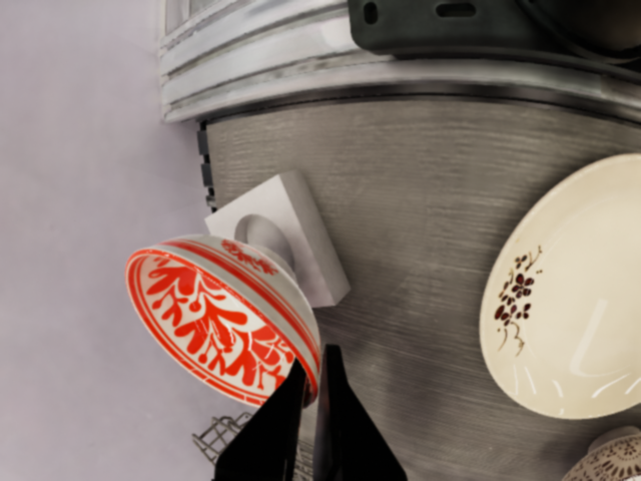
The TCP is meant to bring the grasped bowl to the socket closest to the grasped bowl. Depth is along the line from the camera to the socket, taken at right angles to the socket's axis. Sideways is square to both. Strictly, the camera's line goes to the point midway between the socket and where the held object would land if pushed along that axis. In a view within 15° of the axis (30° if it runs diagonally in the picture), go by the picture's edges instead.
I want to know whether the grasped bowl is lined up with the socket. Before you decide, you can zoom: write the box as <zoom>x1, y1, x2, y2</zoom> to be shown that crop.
<zoom>140, 130, 370, 360</zoom>
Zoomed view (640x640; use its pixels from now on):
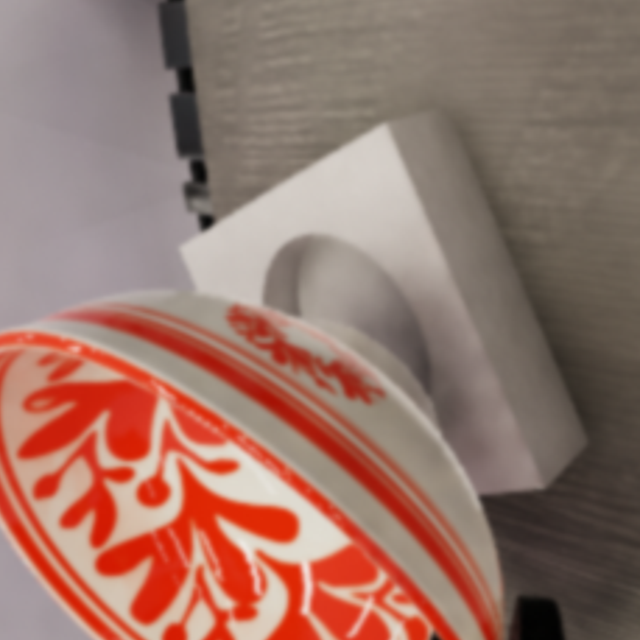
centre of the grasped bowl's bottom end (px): (343, 407)
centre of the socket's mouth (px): (339, 342)
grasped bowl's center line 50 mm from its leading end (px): (215, 569)
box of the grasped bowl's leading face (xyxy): [252, 314, 442, 489]
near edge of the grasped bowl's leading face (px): (411, 367)
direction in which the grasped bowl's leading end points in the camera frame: [0.34, -0.51, 0.79]
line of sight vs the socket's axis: 51°
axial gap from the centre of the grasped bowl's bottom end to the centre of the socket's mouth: 11 mm
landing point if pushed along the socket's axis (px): (375, 386)
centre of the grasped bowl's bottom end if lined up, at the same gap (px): (306, 362)
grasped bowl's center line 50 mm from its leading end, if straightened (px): (167, 522)
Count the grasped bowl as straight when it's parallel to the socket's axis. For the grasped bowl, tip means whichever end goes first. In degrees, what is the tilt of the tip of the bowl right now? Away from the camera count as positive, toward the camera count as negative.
+4°
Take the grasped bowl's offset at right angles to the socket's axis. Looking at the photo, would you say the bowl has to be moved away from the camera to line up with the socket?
Yes
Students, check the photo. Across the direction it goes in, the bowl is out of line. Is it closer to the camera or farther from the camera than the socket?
Closer
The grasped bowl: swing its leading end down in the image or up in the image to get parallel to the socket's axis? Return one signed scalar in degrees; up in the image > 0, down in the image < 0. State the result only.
-14
